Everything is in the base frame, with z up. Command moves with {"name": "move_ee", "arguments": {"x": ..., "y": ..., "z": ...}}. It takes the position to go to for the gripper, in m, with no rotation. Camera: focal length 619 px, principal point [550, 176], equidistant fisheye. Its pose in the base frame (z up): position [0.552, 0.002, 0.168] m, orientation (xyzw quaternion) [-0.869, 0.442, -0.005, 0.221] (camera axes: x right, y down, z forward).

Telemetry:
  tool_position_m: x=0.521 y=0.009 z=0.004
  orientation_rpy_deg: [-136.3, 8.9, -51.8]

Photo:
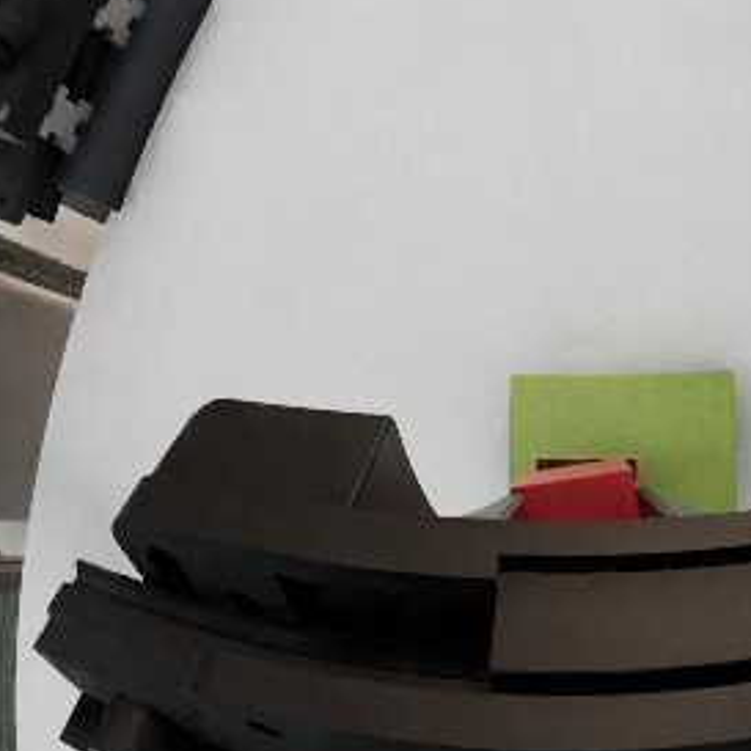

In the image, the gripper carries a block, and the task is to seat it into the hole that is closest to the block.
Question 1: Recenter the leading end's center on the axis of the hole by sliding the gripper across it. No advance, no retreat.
{"name": "move_ee", "arguments": {"x": 0.521, "y": 0.009, "z": 0.004}}

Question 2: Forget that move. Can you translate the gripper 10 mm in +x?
{"name": "move_ee", "arguments": {"x": 0.531, "y": 0.009, "z": 0.004}}
